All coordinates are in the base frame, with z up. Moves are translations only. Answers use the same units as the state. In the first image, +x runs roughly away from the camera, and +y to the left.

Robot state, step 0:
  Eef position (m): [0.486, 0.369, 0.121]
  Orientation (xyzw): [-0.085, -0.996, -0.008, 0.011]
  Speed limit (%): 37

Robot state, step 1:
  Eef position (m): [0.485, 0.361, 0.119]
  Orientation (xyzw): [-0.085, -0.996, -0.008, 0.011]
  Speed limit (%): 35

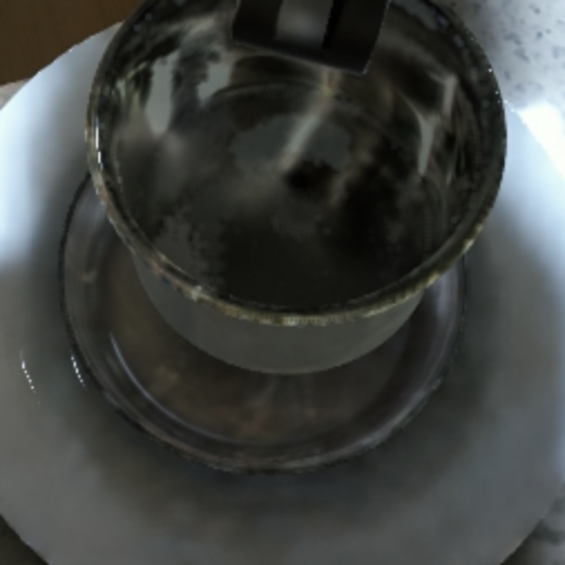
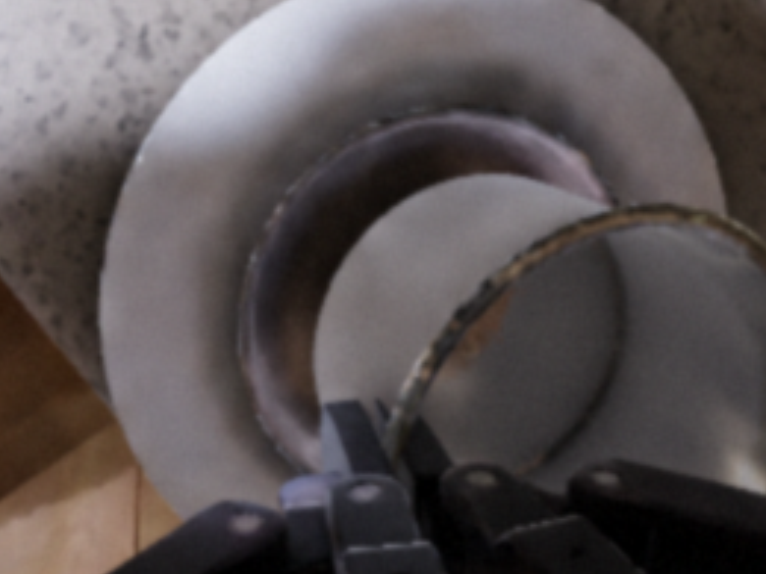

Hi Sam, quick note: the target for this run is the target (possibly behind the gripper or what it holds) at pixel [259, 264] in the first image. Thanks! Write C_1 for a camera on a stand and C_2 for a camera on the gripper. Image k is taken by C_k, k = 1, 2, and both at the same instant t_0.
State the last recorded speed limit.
35%
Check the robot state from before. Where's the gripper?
[0.485, 0.361, 0.119]
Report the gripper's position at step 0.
[0.486, 0.369, 0.121]
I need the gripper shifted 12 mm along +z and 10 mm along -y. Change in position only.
[0.000, -0.010, 0.012]
